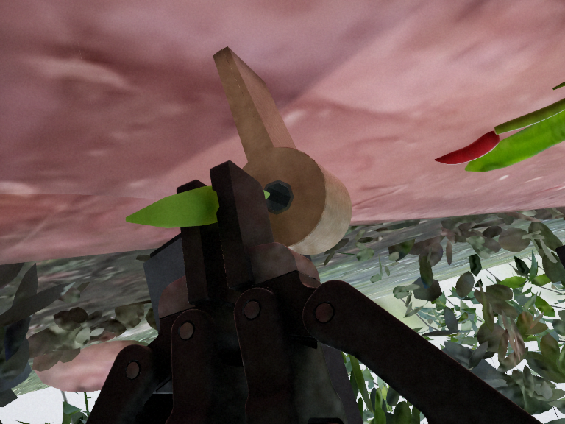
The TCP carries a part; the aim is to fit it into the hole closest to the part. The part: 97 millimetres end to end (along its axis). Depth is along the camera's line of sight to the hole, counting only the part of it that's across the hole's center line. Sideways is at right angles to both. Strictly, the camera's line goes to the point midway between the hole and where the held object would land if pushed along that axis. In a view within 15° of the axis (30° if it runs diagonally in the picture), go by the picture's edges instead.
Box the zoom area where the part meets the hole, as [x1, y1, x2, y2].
[210, 130, 310, 230]
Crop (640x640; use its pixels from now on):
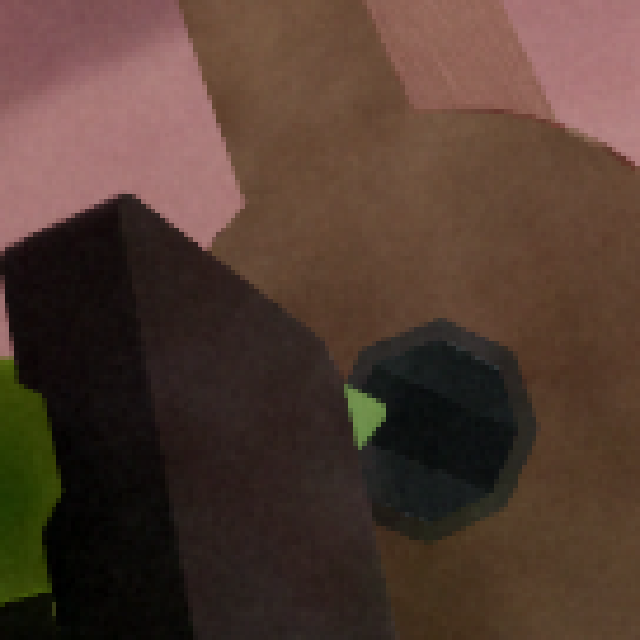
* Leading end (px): (379, 411)
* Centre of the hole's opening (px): (429, 430)
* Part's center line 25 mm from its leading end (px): (239, 438)
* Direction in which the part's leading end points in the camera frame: [0.29, -0.10, 0.95]
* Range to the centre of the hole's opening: 19.6 cm
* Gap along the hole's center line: 4.3 mm
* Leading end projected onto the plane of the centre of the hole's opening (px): (406, 423)

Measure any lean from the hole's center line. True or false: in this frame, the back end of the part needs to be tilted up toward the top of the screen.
True

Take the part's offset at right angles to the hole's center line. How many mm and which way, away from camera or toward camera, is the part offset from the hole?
1.8 mm away from the camera.

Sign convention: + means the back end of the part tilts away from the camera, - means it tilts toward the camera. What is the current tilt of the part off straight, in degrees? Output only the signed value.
-10

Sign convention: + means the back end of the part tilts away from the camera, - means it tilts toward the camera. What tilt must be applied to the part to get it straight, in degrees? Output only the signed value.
+10
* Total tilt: 15 degrees
